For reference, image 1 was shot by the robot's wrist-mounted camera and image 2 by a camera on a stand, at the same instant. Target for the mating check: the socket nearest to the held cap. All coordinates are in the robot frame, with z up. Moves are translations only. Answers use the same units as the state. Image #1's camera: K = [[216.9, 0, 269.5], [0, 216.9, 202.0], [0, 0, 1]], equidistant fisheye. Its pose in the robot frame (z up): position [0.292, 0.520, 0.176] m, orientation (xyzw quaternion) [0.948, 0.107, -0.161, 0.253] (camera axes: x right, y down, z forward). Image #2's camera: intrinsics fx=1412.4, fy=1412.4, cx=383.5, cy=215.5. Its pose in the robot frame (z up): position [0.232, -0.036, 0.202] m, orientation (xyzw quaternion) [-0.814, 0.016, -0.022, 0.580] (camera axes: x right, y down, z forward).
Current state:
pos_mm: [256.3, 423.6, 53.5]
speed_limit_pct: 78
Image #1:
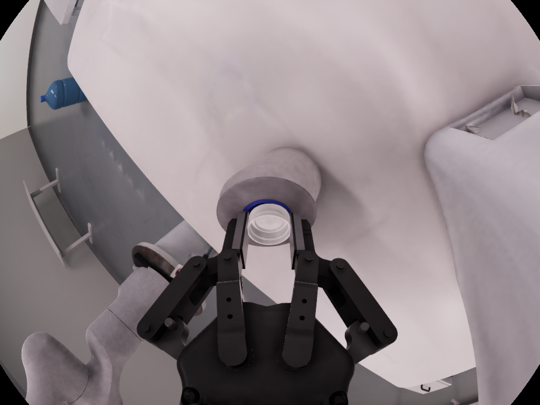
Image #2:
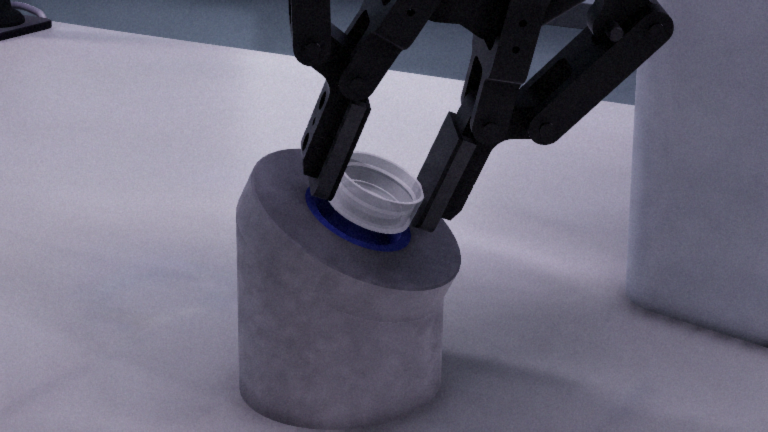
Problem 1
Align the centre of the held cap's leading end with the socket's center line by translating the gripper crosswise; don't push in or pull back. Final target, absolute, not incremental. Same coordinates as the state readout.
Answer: [254.4, 421.4, 53.8]

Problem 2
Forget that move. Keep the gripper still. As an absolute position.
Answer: [256.3, 423.6, 53.5]
